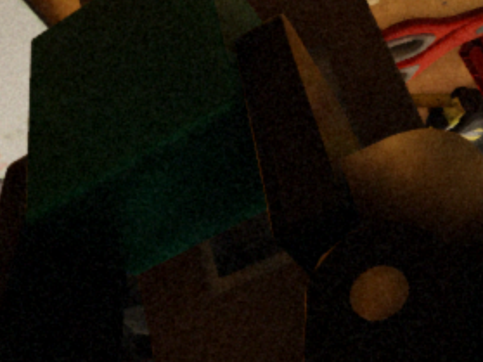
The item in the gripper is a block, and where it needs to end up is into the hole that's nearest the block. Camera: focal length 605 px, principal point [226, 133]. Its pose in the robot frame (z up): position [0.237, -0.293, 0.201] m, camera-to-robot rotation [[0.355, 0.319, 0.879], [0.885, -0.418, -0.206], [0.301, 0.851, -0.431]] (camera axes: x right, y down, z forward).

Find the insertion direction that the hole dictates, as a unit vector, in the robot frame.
[1.00, 0.00, 0.00]

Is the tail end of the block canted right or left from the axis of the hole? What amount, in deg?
left, 9°

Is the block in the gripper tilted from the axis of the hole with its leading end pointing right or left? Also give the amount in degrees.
right, 9°

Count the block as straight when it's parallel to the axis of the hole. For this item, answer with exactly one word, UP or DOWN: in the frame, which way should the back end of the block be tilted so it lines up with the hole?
DOWN

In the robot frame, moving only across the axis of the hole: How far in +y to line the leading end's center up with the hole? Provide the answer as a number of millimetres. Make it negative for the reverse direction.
+4.0

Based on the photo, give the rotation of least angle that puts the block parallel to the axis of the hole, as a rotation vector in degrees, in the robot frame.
[0, 12, -5]

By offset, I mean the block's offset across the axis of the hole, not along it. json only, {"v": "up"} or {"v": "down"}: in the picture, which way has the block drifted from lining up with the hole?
{"v": "down"}

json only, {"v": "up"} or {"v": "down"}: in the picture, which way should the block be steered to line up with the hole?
{"v": "up"}

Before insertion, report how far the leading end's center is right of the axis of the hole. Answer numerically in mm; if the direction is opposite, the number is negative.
-2.9

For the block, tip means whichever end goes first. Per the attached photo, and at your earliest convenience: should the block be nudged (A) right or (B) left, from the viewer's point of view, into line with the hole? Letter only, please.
A
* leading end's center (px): [205, 146]
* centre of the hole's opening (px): [268, 166]
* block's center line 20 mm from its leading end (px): [130, 83]
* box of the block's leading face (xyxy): [120, 28, 320, 276]
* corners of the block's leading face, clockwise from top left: [120, 108], [268, 28], [320, 197], [135, 276]
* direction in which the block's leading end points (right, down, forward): [0.49, 0.45, 0.75]
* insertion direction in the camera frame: [0.36, 0.32, 0.88]
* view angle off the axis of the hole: 24°
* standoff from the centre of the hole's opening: 25.7 mm
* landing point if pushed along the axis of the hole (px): [255, 185]
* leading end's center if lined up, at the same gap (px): [222, 123]
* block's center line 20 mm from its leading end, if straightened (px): [147, 101]
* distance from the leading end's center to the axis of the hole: 4.7 mm
